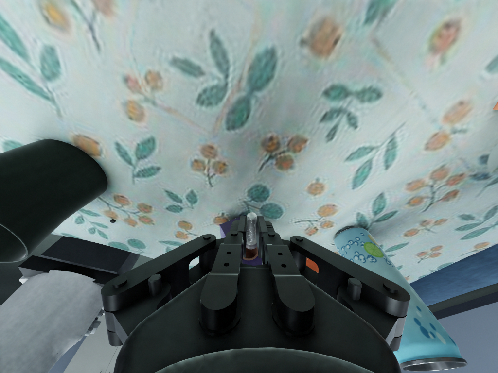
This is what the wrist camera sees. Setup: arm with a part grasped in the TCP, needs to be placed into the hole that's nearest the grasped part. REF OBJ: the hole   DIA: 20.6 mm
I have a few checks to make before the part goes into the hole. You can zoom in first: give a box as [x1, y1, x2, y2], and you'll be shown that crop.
[200, 170, 300, 270]
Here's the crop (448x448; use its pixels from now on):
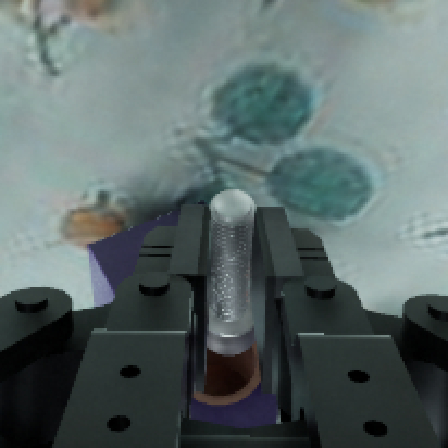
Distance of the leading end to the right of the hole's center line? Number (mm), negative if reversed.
2
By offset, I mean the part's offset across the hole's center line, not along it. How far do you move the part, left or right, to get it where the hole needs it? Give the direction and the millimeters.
2 mm left
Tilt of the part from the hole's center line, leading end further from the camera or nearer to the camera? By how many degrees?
7° further
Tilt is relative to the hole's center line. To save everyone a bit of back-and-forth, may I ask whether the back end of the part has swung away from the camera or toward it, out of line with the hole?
Toward
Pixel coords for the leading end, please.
(228, 326)
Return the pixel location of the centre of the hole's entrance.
(218, 360)
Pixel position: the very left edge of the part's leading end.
(196, 324)
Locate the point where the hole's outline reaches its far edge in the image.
(220, 327)
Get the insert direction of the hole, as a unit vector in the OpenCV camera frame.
[-0.03, 0.83, 0.56]
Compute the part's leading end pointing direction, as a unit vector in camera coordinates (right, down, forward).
[-0.01, 0.76, 0.65]
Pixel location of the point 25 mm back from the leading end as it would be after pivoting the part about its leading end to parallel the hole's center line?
(232, 262)
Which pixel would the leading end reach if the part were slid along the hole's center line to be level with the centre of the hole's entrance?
(226, 359)
